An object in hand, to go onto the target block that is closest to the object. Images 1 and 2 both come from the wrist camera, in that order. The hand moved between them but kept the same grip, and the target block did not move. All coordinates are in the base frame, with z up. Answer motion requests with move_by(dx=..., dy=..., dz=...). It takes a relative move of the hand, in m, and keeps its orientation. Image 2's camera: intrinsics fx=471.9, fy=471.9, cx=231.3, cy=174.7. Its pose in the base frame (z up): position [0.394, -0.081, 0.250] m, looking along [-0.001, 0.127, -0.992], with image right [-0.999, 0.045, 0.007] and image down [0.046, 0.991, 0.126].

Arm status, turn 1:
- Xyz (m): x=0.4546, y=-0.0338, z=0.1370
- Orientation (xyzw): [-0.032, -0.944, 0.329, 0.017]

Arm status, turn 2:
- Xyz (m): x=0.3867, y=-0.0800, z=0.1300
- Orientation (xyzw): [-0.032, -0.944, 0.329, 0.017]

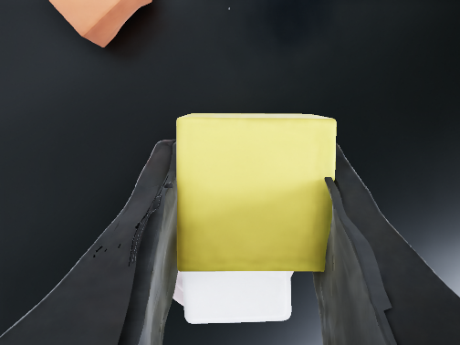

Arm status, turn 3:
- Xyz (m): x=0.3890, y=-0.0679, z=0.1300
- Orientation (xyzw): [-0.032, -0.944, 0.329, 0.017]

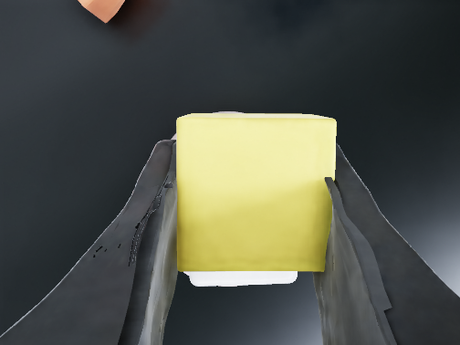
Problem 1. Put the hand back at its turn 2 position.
move_by(dx=-0.0023, dy=-0.0121, dz=0.0000)
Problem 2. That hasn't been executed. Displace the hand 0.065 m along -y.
move_by(dx=0.0000, dy=-0.0650, dz=0.0000)
